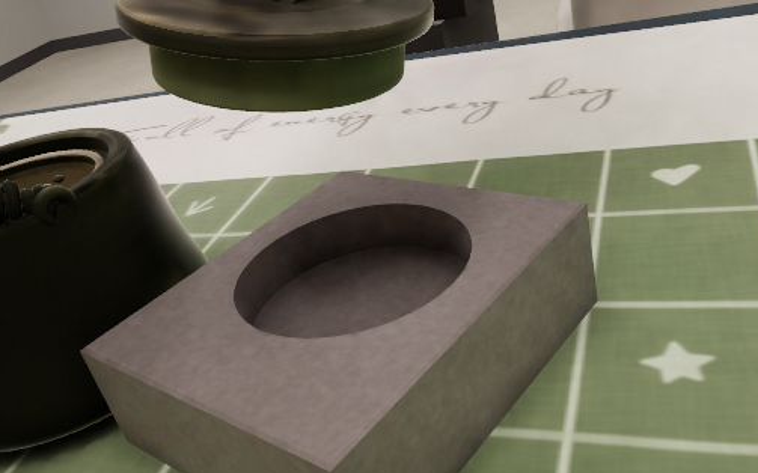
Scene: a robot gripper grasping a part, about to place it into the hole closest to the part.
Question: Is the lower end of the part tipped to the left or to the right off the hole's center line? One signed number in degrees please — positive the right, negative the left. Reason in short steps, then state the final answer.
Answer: Lower end at (280, 68)
10 mm back along its center line: (278, 17)
If it were straight, that would be at (265, 18)
The difference has a component of 12.8 px to the right
At about 5.22 px/mm, that's 12.8 / 5.22 = 2.5 mm
Its tail end leans asin(2.5 / 10) = 14° that way, so its lower end points to the left
So: -14
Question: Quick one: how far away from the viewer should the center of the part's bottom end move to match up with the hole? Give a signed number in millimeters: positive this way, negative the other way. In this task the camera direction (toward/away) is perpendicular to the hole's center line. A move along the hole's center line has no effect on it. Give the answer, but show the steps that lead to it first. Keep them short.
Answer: Lower end at (280, 68), hole at (351, 262)
Gap along the axis ≈ 54.5 mm
Pushed straight in, it lands at (347, 293)
Its miss has a component of 28.8 px toward the viewer
Scale that way ≈ 2.1 px/mm
Offset = 28.8 / 2.1 = 13.7 mm
So: 13.7
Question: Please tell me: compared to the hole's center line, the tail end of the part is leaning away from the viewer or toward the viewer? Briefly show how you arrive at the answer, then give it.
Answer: If it were straight, the part would be seen about 76° from end-on
It's seen about 72° from end-on
Its tail end leans 76 - 72 = 4° toward the viewer, so its lower end points away from the viewer
So: toward
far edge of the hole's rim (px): (336, 212)
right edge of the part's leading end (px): (401, 64)
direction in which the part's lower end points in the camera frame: [-0.03, 0.86, 0.51]
